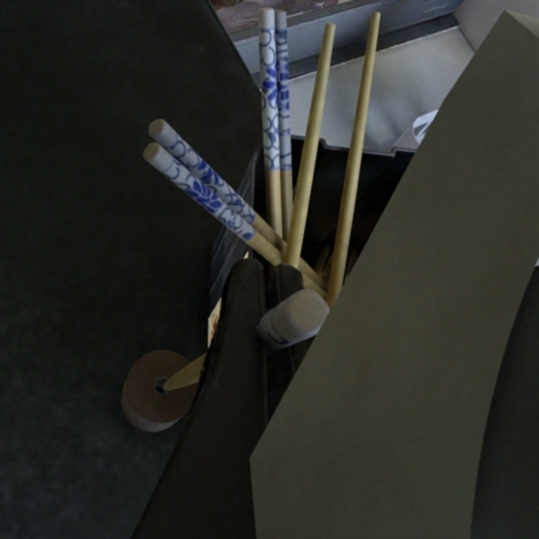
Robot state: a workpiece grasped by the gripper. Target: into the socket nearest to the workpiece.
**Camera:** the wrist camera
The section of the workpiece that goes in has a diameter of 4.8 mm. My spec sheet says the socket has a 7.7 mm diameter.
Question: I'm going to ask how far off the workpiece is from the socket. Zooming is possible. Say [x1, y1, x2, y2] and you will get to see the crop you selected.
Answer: [150, 340, 250, 440]
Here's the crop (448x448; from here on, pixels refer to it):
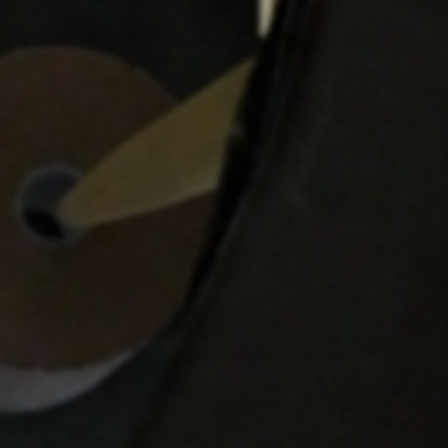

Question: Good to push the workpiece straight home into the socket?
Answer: Not yet. Tilt the workpiece's top 6° toward the top of the picture, pivoting on its lower end. Move the workpiece 1.7 mm to the left and 1.0 mm toward the top of the picture. Then guide it straight in.
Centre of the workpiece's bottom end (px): (73, 210)
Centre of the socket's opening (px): (55, 205)
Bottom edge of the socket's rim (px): (53, 239)
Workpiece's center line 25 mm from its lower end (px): (93, 200)
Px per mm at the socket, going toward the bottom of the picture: 8.8
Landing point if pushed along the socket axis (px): (70, 214)
